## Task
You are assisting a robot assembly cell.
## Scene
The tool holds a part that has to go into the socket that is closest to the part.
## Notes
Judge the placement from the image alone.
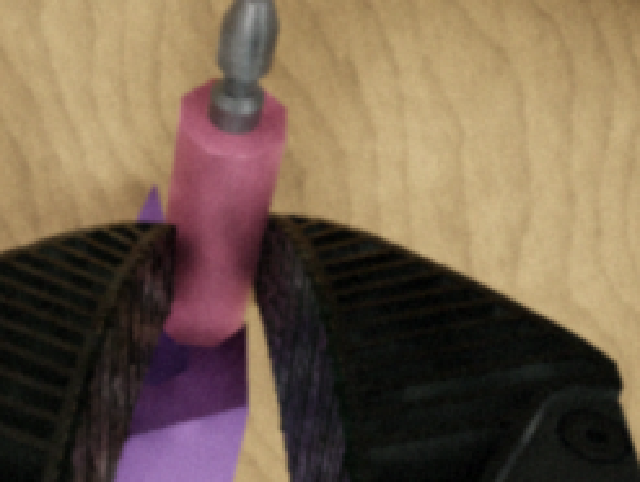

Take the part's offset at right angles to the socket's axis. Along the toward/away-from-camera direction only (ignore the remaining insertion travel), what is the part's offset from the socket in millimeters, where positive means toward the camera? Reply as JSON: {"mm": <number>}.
{"mm": -7.1}
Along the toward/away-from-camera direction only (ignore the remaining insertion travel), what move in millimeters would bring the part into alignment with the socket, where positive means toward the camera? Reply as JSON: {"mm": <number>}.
{"mm": 7.1}
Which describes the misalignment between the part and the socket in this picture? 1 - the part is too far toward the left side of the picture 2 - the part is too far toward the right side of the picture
2
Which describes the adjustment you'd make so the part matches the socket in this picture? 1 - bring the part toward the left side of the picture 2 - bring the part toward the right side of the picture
1
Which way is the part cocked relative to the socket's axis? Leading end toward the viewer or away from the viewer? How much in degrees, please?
19° away
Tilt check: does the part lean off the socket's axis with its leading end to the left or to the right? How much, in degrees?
0°
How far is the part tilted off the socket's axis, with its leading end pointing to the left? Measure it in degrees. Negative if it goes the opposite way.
0
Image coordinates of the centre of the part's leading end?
(198, 308)
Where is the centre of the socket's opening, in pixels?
(137, 347)
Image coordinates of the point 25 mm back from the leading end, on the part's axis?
(219, 191)
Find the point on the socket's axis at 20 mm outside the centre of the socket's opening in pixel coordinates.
(156, 221)
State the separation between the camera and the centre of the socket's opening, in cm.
15.4 cm
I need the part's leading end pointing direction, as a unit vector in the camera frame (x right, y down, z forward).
[-0.10, 0.66, 0.75]
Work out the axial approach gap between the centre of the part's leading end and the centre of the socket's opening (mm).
2.6
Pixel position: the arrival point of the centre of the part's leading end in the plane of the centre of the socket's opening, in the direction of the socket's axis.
(195, 324)
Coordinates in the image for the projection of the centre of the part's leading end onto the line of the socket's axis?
(139, 332)
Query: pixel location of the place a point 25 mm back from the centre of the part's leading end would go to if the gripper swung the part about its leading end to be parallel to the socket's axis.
(227, 149)
